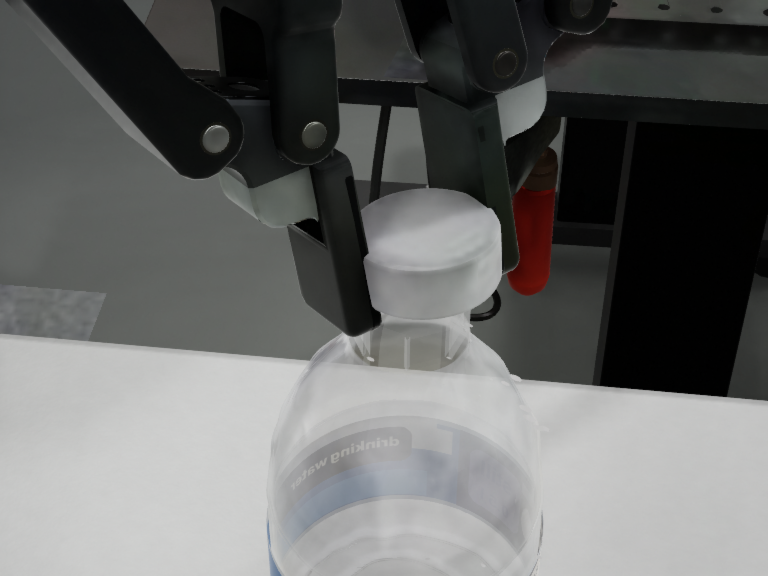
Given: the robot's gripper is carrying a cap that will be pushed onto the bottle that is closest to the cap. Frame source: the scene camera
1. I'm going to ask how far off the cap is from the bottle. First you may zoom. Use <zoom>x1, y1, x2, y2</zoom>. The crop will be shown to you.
<zoom>250, 160, 570, 480</zoom>
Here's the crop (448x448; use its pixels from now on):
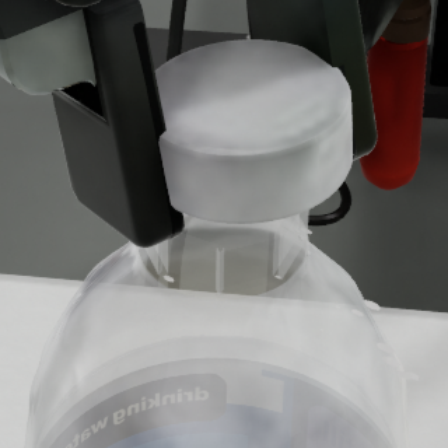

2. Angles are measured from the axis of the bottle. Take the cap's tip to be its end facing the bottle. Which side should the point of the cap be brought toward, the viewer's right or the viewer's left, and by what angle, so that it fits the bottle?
The viewer's left, 4°

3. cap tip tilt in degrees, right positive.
4

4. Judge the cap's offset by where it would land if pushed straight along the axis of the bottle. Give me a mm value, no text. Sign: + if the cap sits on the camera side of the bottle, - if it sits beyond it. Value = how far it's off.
-3

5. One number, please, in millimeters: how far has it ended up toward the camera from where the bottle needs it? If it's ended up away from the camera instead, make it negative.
-3 mm

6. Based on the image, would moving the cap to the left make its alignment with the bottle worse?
No

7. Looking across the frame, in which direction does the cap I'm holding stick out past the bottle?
To the right.

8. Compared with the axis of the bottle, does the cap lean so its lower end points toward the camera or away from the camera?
Toward

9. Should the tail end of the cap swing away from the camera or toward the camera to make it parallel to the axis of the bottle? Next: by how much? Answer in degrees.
Toward, 6 deg
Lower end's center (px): (247, 164)
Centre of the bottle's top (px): (221, 193)
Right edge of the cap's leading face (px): (353, 160)
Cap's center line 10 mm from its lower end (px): (244, 105)
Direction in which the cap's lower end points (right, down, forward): [0.07, 0.81, 0.58]
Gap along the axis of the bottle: 3 mm
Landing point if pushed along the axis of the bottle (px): (247, 182)
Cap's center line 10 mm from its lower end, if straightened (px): (249, 109)
